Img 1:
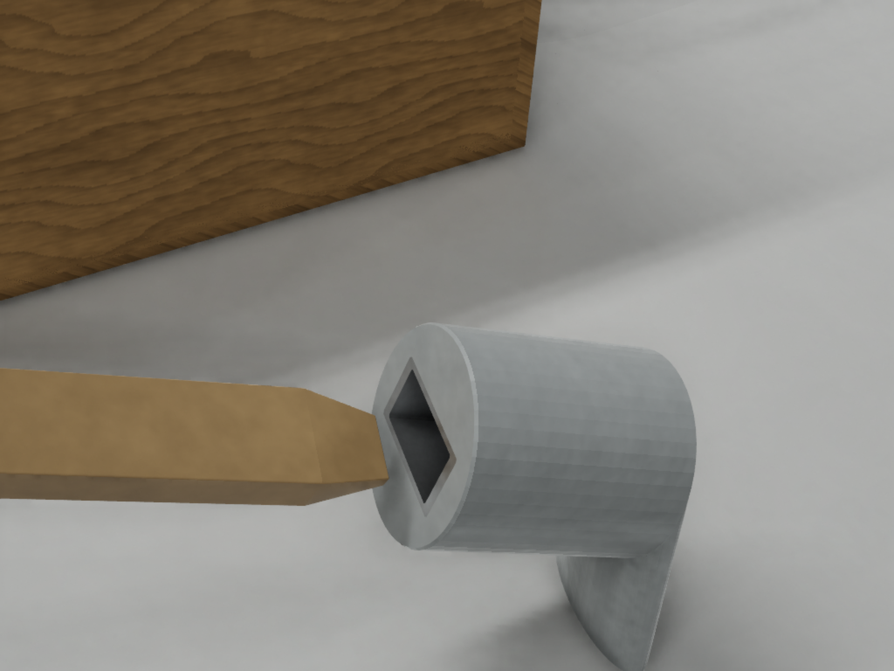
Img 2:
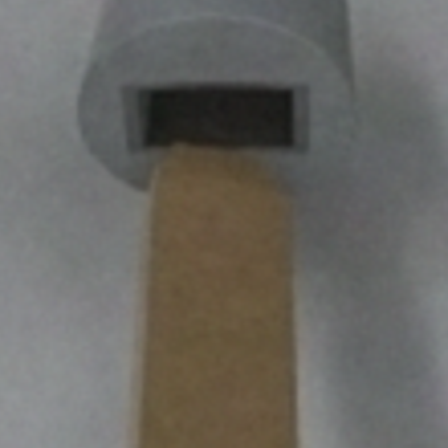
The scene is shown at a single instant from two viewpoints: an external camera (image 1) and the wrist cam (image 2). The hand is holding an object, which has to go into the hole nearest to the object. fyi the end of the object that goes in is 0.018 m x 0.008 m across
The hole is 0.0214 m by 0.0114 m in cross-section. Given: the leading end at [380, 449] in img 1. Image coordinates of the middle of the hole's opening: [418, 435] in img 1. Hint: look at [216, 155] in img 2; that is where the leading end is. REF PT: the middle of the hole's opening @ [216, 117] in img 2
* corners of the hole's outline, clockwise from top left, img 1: [412, 368], [450, 456], [424, 504], [388, 416]
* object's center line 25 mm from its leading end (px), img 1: [241, 443]
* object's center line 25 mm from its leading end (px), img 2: [215, 245]
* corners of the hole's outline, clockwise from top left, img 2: [135, 89], [294, 89], [294, 147], [142, 147]
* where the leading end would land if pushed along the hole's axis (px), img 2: [217, 137]
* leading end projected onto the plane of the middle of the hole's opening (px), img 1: [409, 452]
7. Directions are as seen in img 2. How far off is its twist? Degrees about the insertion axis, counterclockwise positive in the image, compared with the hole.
-16
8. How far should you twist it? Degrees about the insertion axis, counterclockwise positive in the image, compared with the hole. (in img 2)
+16
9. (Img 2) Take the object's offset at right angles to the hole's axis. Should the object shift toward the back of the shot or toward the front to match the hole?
Toward the front
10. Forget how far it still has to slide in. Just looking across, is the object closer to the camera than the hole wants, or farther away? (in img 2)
farther away
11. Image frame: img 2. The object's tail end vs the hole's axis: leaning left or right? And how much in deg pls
right, 1°
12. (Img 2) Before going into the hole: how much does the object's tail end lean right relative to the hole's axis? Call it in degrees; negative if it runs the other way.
1
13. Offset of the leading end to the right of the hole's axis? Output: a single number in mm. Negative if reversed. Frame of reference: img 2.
0.3
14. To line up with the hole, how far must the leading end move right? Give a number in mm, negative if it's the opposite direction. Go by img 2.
-0.3
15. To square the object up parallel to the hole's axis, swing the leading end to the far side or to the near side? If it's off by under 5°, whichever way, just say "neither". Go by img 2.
neither
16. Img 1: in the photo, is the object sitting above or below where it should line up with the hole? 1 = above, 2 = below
2
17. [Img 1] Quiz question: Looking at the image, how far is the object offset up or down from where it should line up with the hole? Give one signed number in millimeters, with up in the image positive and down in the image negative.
-2.9 mm
